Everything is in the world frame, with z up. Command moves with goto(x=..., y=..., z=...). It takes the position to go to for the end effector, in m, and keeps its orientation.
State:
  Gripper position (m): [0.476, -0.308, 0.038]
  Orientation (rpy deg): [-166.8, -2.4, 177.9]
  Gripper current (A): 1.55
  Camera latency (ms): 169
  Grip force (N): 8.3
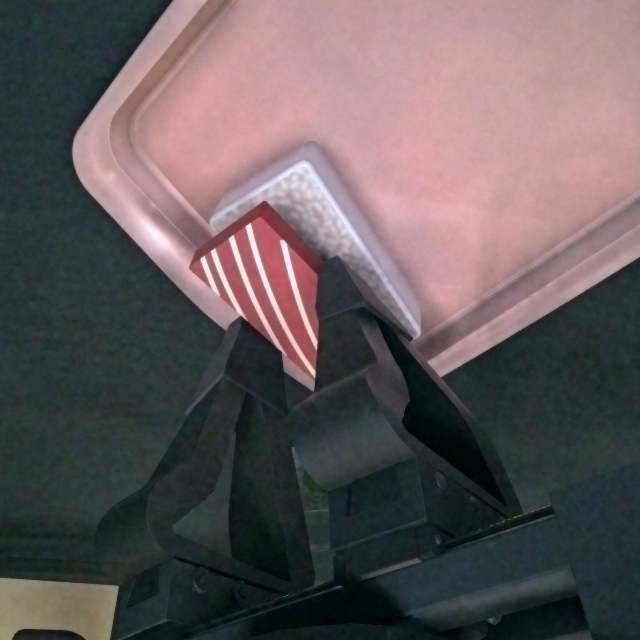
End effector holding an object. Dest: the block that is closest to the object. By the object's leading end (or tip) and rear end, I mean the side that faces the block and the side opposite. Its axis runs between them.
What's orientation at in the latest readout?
[-166.8, -2.4, 177.9]
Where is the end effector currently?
[0.476, -0.308, 0.038]
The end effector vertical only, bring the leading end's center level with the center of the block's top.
goto(x=0.476, y=-0.308, z=0.027)
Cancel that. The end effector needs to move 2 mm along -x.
goto(x=0.474, y=-0.308, z=0.038)
